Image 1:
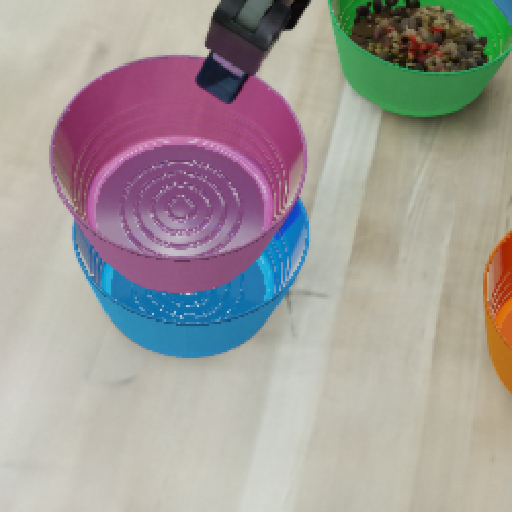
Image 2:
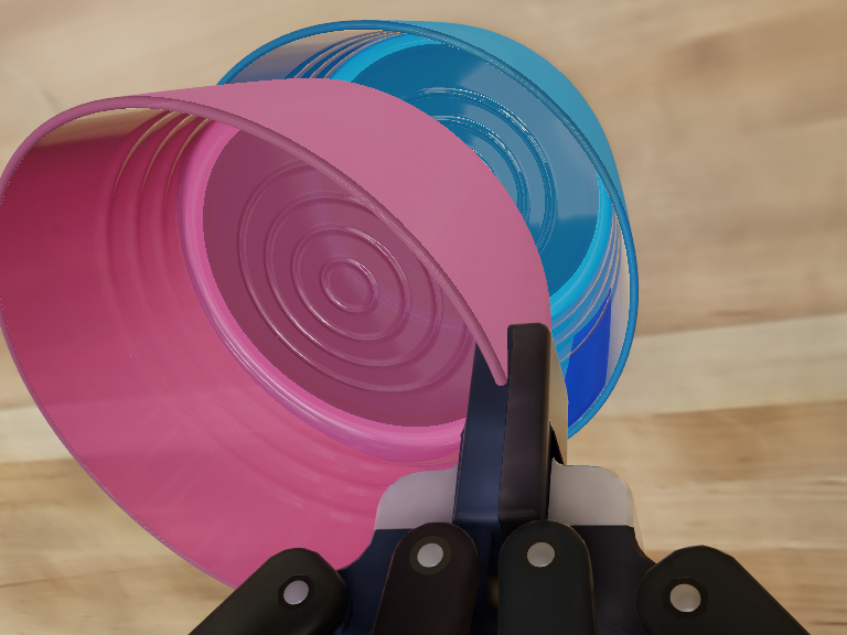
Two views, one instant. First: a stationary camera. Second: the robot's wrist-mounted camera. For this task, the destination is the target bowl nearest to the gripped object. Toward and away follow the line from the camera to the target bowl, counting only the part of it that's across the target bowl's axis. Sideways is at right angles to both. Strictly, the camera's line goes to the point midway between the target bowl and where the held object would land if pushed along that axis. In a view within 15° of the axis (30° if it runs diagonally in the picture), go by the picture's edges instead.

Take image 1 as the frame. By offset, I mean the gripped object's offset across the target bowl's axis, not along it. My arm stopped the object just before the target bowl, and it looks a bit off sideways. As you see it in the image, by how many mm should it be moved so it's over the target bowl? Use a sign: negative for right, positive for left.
-6 mm
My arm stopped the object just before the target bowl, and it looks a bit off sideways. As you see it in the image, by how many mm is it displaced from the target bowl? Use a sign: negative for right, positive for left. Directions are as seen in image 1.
+6 mm
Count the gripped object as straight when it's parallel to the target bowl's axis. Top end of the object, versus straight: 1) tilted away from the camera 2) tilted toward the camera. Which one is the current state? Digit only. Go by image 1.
2
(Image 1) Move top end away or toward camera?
away
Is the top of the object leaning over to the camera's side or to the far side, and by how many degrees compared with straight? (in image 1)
To the camera's side, 6 degrees.
